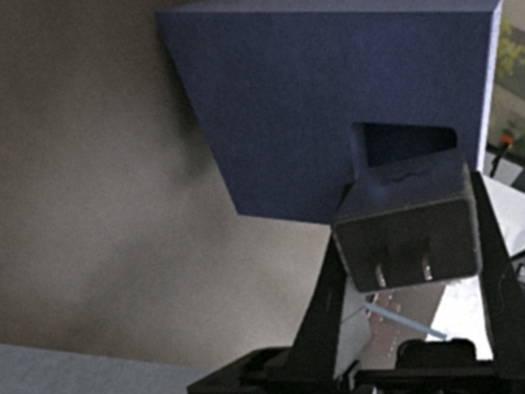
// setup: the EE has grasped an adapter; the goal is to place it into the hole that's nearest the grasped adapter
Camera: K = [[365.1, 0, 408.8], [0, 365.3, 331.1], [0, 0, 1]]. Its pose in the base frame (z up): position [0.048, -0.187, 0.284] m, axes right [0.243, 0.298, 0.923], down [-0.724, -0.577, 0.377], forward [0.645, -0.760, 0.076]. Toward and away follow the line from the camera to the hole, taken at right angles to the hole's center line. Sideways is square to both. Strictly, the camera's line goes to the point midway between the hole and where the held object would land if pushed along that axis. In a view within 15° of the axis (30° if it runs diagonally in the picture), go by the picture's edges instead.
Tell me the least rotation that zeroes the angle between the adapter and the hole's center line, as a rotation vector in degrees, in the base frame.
[0, -7, 12]
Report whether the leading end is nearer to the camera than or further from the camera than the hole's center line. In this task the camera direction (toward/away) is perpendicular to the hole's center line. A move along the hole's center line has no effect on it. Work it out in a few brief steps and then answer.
Leading end at (416, 193), hole at (402, 161)
Gap along the axis ≈ 7.4 mm
Pushed straight in, it lands at (420, 184)
Its miss has a component of 9.7 px further from the camera
Scale that way ≈ 2.27 px/mm
Offset = 9.7 / 2.27 = 4.3 mm
Answer: Further
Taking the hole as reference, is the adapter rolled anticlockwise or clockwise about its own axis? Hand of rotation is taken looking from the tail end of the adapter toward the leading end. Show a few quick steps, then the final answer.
Across its leading end, its midline runs from (367, 203) to (468, 182)
Matched to the hole, that would run from (365, 192) to (468, 194)
So it's rolled about 13° anticlockwise
Answer: Anticlockwise
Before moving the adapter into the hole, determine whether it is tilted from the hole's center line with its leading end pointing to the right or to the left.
Left
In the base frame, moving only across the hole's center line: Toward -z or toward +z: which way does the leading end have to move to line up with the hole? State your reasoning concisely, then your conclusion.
Move to the right ≈ -10.8 mm, along [0.00, -0.16, 0.99]
Move further from the camera ≈ -4.3 mm, along [0.00, -0.99, -0.16]
z: -10.8 × 0.99 + -4.3 × -0.16 = -10.0 mm
Answer: -z
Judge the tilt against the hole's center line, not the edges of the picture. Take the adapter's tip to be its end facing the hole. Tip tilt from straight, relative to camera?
13° away from the camera.
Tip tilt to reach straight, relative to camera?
13° toward the camera.
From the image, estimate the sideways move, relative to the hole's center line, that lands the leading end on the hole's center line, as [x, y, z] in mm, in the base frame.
[0.0, 5.9, -10.0]
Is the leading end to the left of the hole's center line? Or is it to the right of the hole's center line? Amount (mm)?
Right, 10.8 mm
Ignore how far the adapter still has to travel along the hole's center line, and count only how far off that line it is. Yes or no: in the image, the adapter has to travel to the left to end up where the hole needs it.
Yes
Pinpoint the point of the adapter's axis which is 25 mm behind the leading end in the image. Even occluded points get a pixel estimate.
(412, 216)
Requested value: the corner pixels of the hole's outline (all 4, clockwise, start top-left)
(347, 121), (458, 127), (453, 199), (357, 190)
